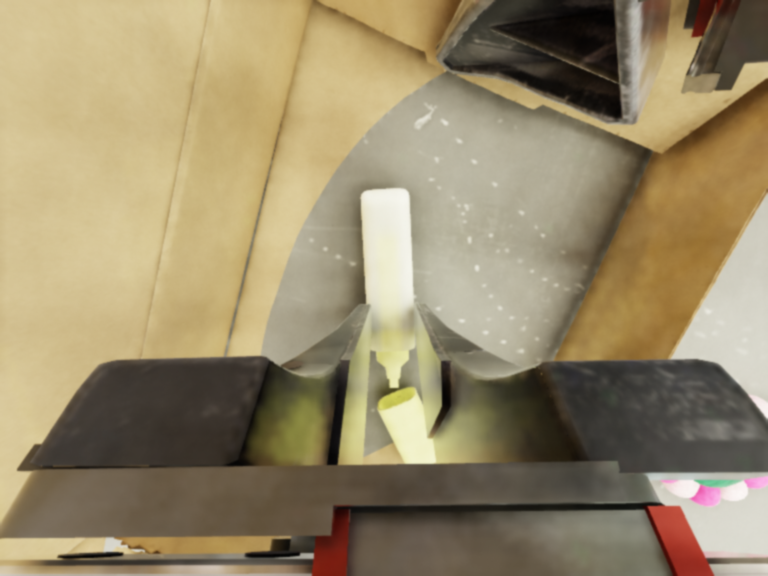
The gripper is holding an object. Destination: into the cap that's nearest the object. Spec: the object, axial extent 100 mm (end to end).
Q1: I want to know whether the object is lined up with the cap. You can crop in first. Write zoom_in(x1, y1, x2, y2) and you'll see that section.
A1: zoom_in(350, 310, 490, 450)
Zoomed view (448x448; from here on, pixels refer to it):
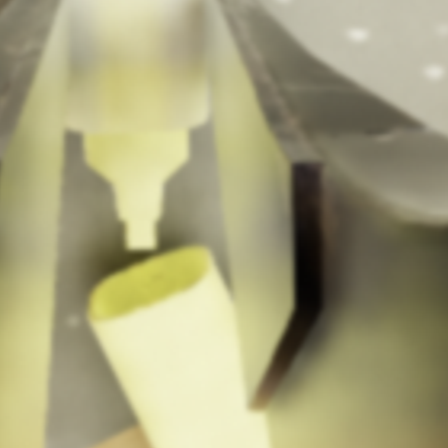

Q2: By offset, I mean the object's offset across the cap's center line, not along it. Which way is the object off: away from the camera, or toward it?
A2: toward

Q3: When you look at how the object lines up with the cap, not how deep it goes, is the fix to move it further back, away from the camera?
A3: Yes

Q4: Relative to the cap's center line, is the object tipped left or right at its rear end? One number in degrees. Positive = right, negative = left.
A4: +21

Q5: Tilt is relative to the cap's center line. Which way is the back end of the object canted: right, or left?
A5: It's canted right.

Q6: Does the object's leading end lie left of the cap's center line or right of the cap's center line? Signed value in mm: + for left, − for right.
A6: -1.5

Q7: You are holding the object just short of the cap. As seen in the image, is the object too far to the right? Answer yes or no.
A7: Yes

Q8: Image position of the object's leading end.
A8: [141, 247]

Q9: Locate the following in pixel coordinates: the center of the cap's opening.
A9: [148, 282]

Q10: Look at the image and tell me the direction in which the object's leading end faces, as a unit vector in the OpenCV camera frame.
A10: [0.05, 0.98, 0.17]

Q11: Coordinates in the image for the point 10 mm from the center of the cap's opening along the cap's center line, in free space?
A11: [125, 234]

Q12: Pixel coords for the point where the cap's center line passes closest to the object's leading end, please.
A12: [121, 225]
